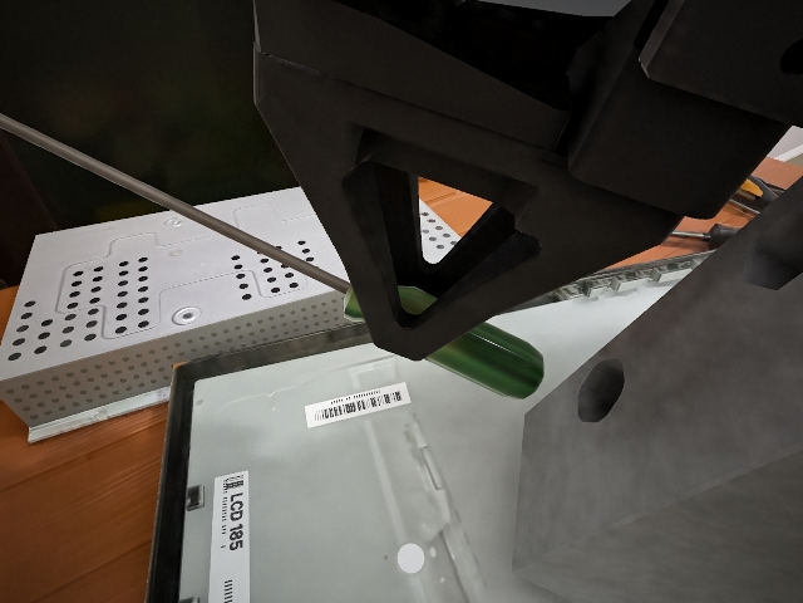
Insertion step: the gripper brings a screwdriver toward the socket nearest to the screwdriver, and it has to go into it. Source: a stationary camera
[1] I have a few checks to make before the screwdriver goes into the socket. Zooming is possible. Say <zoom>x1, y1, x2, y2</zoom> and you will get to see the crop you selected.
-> <zoom>400, 280, 650, 530</zoom>
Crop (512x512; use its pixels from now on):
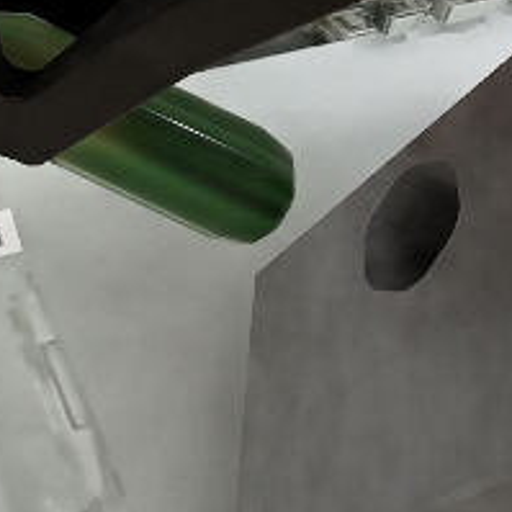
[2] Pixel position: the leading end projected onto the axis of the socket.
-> (301,172)
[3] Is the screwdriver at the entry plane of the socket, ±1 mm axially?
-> no
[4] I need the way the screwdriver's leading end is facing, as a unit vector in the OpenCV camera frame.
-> [0.90, 0.43, 0.02]
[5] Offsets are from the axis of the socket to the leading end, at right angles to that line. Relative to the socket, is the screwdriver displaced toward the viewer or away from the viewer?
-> Away from the viewer
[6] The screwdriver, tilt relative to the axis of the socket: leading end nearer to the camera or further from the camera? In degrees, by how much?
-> 1° nearer
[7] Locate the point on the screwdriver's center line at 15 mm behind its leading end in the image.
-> (190,161)
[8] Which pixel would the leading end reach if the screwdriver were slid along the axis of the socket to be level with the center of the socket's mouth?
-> (387,258)
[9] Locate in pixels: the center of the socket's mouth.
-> (408,225)
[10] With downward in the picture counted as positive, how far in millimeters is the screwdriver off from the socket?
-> +5.7 mm
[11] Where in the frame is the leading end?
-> (281,205)
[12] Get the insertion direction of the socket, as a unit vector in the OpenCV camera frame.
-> [0.89, 0.45, 0.04]
